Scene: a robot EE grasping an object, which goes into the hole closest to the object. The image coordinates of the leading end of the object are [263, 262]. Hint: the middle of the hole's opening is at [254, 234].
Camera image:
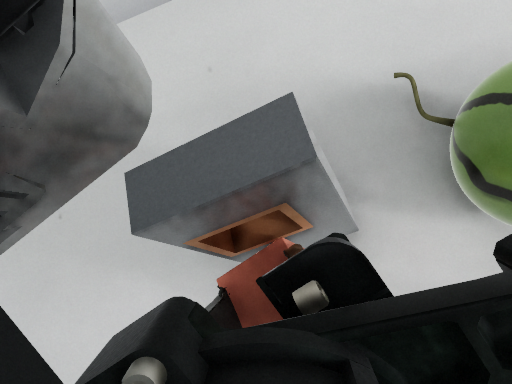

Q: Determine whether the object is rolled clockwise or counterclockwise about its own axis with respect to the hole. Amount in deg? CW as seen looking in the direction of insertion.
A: Counterclockwise, 2 deg
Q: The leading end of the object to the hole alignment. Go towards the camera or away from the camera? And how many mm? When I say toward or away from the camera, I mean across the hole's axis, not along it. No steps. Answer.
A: Towards, 14.3 mm
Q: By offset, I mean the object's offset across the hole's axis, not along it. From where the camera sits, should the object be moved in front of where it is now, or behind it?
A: in front
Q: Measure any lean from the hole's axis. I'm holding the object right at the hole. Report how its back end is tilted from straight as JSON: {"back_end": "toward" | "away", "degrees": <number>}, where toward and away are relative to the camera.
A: {"back_end": "toward", "degrees": 5}
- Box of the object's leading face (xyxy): [215, 236, 304, 283]
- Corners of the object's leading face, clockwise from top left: [215, 279], [281, 236], [304, 247], [248, 283]
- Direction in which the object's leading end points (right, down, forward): [-0.44, -0.78, 0.45]
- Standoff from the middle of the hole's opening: 9.9 mm
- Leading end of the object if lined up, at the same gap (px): [260, 256]
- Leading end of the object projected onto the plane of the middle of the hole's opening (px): [257, 242]
